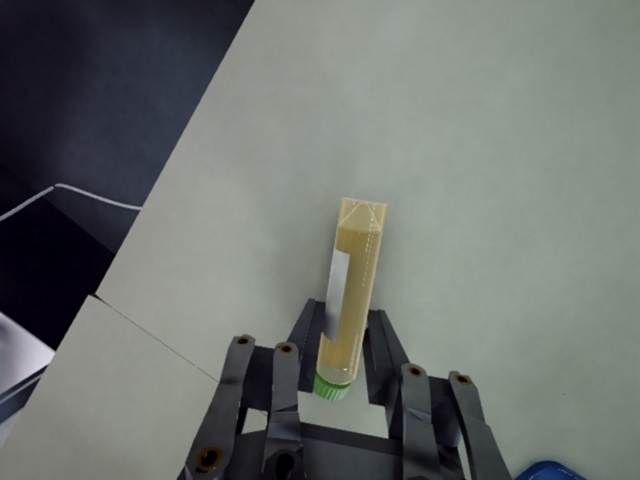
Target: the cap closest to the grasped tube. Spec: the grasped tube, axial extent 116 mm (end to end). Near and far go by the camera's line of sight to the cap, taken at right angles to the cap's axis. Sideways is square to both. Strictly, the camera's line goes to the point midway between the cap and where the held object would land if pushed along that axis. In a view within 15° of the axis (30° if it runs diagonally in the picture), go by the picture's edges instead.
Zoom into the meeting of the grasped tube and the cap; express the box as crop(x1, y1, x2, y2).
crop(240, 260, 460, 480)
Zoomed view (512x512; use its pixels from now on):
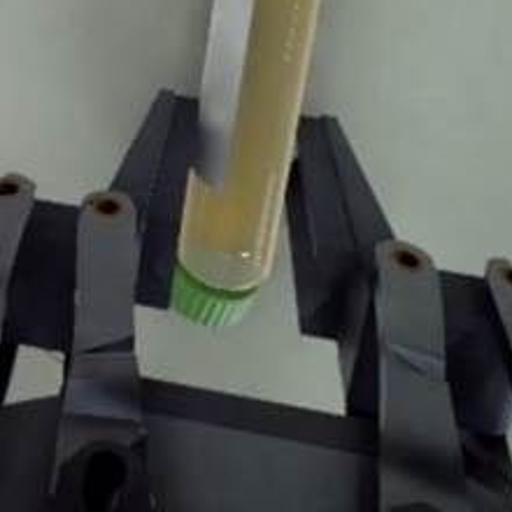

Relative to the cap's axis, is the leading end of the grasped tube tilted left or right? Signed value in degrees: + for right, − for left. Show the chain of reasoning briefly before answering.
Leading end at [223, 256]
50 mm back along its center line: [249, 100]
If it were straight, that would be at [291, 114]
The difference has a component of 44.2 px left
At about 3.74 px/mm, that's 44.2 / 3.74 = 11.8 mm
Its tail end leans asin(11.8 / 50) = 14° that way, so its leading end points right
=> +14

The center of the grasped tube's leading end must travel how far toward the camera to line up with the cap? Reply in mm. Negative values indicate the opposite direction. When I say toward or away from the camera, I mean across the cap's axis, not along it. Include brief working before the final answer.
Leading end at [223, 256], cap at [211, 254]
Gap along the axis ≈ 10.2 mm
Pushed straight in, it lands at [211, 282]
Its miss has a component of 24.6 px toward the camera
Scale that way ≈ 2.22 px/mm
Offset = 24.6 / 2.22 = 11.1 mm
=> -11.1
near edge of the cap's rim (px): [197, 282]
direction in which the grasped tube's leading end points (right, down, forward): [-0.13, 0.97, 0.21]
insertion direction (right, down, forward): [-0.36, 0.90, 0.25]
